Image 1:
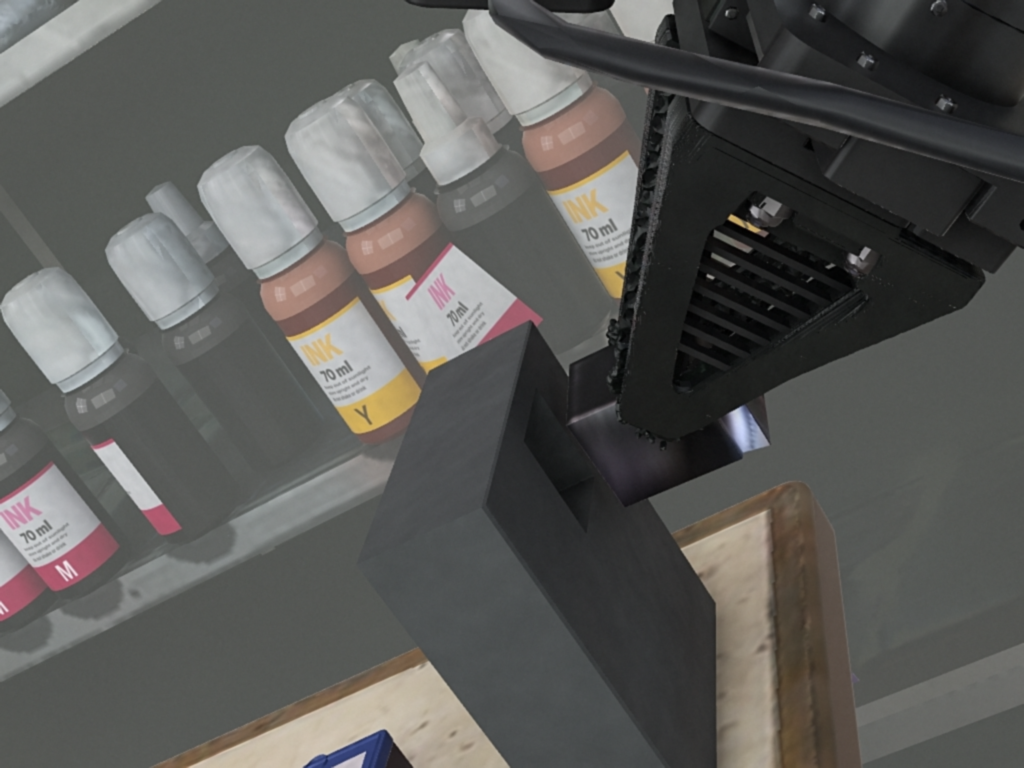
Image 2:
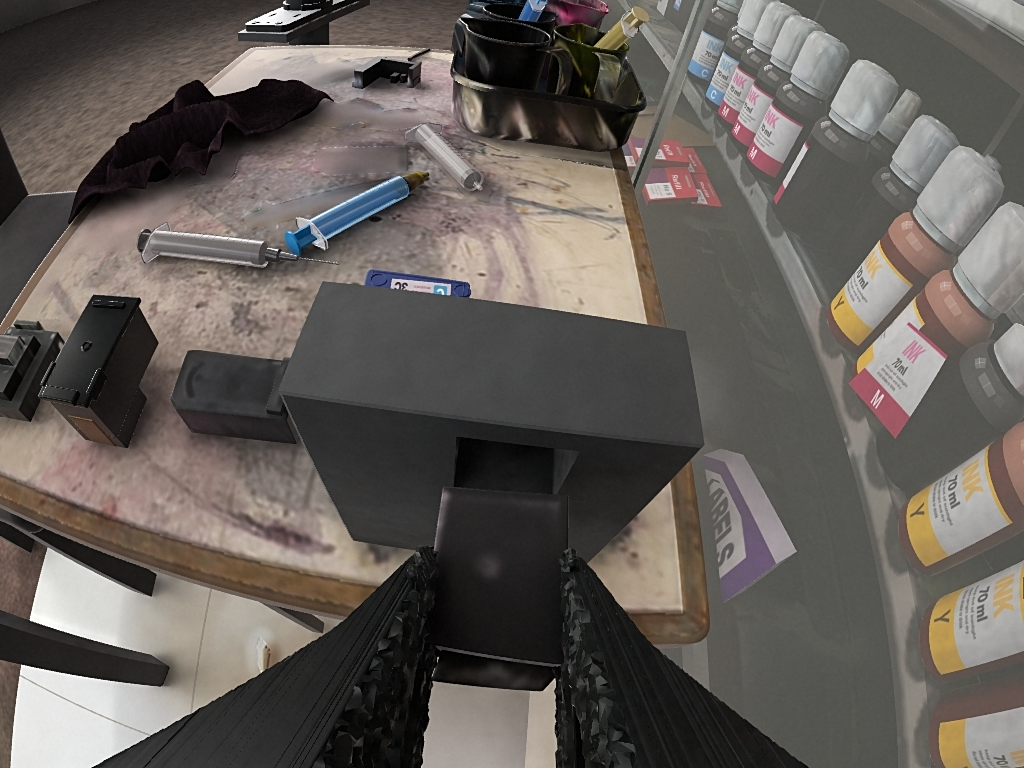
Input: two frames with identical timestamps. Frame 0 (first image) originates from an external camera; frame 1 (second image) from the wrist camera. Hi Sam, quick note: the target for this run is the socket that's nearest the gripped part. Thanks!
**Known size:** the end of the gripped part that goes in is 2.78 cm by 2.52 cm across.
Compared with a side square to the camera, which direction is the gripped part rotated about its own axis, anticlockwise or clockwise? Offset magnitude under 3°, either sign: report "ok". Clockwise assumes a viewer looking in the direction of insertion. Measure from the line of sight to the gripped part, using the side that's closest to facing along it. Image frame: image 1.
anticlockwise
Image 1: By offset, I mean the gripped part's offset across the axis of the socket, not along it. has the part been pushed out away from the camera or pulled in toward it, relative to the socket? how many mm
pulled in toward the camera, 1 mm
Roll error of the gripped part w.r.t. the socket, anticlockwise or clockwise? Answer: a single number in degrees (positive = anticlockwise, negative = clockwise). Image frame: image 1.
8
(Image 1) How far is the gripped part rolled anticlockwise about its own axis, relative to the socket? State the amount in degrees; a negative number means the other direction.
8
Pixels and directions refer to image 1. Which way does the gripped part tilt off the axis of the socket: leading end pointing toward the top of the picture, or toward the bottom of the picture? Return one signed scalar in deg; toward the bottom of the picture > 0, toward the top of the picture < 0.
-1
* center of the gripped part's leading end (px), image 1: (596, 435)
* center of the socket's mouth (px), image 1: (560, 459)
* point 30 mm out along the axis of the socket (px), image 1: (670, 408)
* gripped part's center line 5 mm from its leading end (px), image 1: (614, 427)
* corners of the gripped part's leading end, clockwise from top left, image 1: (568, 363), (624, 444), (624, 508), (565, 425)
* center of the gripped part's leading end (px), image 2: (506, 513)
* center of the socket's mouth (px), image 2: (510, 472)
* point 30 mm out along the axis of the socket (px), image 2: (500, 600)
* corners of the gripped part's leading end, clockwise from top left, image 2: (442, 484), (568, 494), (557, 535), (457, 528)
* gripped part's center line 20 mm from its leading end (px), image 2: (498, 603)
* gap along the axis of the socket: 11 mm
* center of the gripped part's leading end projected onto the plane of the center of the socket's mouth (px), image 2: (510, 469)
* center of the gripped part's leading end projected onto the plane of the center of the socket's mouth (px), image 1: (556, 453)
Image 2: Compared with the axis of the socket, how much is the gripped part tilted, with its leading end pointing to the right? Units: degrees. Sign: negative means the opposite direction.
1
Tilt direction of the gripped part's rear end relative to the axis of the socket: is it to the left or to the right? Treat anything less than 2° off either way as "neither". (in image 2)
neither
